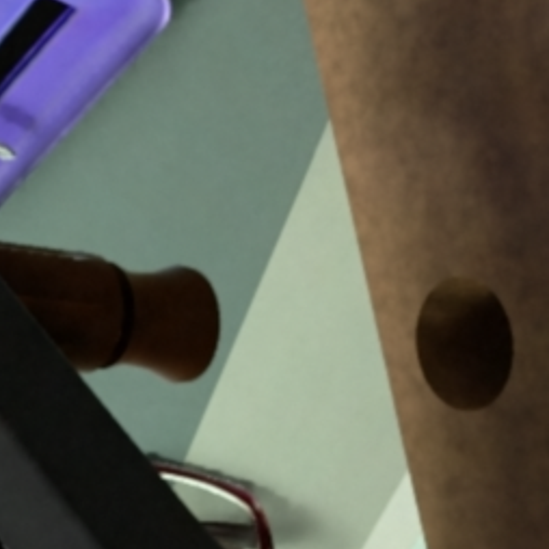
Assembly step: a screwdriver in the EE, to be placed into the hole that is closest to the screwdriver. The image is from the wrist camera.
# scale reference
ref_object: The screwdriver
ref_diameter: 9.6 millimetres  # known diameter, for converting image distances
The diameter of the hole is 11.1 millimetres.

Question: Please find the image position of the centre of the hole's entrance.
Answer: (462, 342)

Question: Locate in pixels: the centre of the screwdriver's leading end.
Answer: (188, 324)

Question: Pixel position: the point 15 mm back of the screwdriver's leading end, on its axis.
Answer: (42, 307)

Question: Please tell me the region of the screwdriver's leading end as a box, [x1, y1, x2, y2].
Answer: [154, 266, 225, 384]

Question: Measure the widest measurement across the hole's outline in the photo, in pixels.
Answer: 136 px

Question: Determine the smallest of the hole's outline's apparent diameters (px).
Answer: 97 px

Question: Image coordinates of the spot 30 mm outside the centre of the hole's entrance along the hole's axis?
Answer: (188, 318)

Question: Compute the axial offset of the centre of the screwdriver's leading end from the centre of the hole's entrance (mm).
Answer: 22.5 mm

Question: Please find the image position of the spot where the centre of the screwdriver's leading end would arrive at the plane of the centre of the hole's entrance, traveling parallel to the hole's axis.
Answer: (384, 341)

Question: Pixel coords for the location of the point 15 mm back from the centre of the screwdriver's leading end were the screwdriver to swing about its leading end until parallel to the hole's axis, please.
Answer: (41, 312)

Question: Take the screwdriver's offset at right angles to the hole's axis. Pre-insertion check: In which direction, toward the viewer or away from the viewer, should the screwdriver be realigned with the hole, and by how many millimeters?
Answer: Toward the viewer, 9.4 mm

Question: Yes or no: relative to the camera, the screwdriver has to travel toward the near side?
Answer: Yes

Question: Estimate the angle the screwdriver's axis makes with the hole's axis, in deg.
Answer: 1°
